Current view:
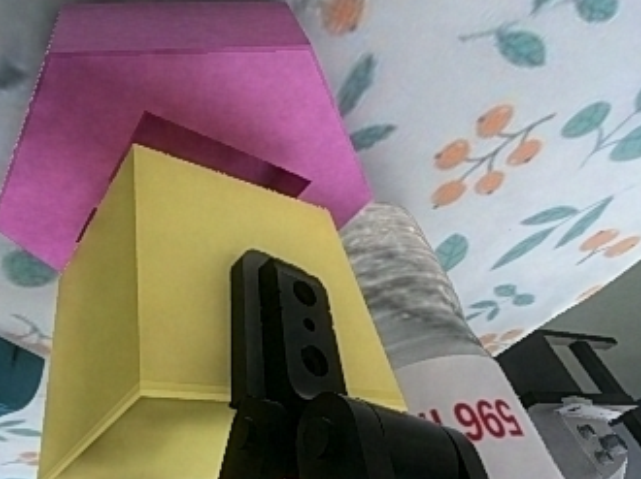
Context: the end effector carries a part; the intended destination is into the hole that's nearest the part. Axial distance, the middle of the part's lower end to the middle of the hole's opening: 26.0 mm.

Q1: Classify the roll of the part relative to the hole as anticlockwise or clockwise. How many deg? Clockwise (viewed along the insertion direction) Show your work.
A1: Across its leading end, its midline runs from [91, 220] to [270, 265]
Matched to the hole, that would run from [91, 220] to [270, 266]
So it's rolled about 0°
So: 0°
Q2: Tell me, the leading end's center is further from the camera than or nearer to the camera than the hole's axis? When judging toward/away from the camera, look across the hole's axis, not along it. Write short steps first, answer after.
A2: Leading end at [190, 245], hole at [191, 212]
Gap along the axis ≈ 26.0 mm
Pushed straight in, it lands at [186, 196]
Its miss has a component of 16.2 px nearer to the camera
Scale that way ≈ 1.8 px/mm
Offset = 16.2 / 1.8 = 9.0 mm
So: nearer
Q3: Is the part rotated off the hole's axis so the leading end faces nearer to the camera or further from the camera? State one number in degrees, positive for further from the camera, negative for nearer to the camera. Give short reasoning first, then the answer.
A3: Leading end at [190, 245]
50 mm back along its center line: [207, 384]
If it were straight, that would be at [204, 380]
The difference has a component of 4.3 px further from the camera
At about 1.53 px/mm, that's 4.3 / 1.53 = 2.8 mm
Its rear end leans asin(2.8 / 50) = 3° that way, so its leading end points nearer to the camera
So: -3
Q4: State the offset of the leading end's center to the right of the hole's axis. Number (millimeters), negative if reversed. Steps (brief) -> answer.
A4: Leading end at [190, 245], hole at [191, 212]
Gap along the axis ≈ 26.0 mm
Pushed straight in, it lands at [186, 196]
Its miss has a component of 4.1 px to the left
Scale that way ≈ 2.5 px/mm
Offset = 4.1 / 2.5 = 1.6 mm
So: -1.6
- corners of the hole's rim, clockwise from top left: [145, 109], [312, 181], [222, 280], [75, 242]
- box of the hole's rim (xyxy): [75, 109, 312, 280]
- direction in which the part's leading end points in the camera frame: [-0.15, -0.76, 0.63]
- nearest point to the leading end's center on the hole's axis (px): [197, 261]
